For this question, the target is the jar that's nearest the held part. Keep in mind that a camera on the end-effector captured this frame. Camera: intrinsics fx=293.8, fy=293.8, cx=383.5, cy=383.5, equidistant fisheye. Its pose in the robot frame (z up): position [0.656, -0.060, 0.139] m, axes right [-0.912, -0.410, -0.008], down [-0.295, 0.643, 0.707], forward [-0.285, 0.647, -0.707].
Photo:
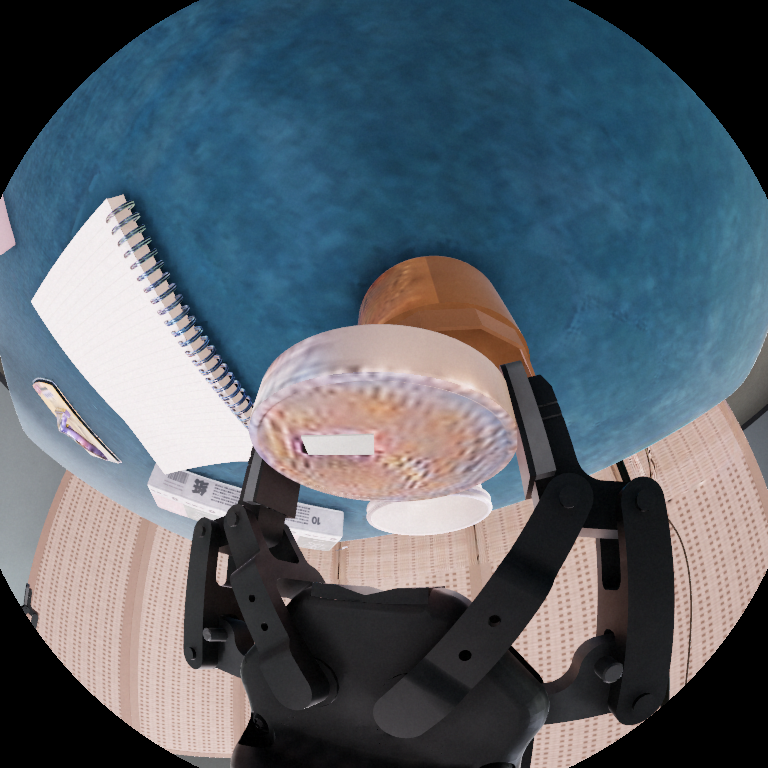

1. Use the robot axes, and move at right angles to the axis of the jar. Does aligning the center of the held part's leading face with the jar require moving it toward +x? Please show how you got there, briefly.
Move to the right ≈ 23.8 mm, along [-0.84, -0.54, 0.00]
Move away from the viewer ≈ 13.8 mm, along [-0.54, 0.84, 0.00]
x: 23.8 × -0.84 + 13.8 × -0.54 = -27.4 mm
Final answer: No
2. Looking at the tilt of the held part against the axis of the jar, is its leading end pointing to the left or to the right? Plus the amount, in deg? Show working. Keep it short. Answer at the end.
Leading end at x=384, y=422
10 mm back along its center line: x=383, y=449
If it were straight, that would be at x=384, y=447
The difference has a component of 1.3 px to the left
At about 3.15 px/mm, that's 1.3 / 3.15 = 0.4 mm
Its rear end leans asin(0.4 / 10) = 2° that way, so its leading end points to the right
Final answer: Right, 2°
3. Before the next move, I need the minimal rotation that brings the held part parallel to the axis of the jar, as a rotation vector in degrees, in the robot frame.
[5, 0, 0]
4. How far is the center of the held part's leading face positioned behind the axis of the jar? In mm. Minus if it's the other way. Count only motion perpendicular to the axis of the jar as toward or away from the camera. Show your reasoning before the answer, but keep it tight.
Leading end at x=384, y=422, jar at x=447, y=403
Gap along the axis ≈ 17.6 mm
Pushed straight on, it lands at x=384, y=385
Its miss has a component of 24.0 px toward the viewer
Scale that way ≈ 1.74 px/mm
Offset = 24.0 / 1.74 = 13.8 mm
Final answer: -13.8
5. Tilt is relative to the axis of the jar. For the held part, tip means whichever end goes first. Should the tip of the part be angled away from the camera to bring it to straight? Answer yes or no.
yes
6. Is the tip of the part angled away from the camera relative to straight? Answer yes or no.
no
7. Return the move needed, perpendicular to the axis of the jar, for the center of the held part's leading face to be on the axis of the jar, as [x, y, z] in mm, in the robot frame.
[-27.5, -1.2, 0.0]
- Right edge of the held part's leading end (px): x=508, y=414
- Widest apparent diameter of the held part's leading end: 249 px
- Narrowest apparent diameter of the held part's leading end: 149 px
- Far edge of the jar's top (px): x=445, y=452
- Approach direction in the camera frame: [0.01, -0.71, 0.71]
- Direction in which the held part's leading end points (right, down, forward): [0.04, -0.76, 0.64]
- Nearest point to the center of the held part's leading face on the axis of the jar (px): x=453, y=439
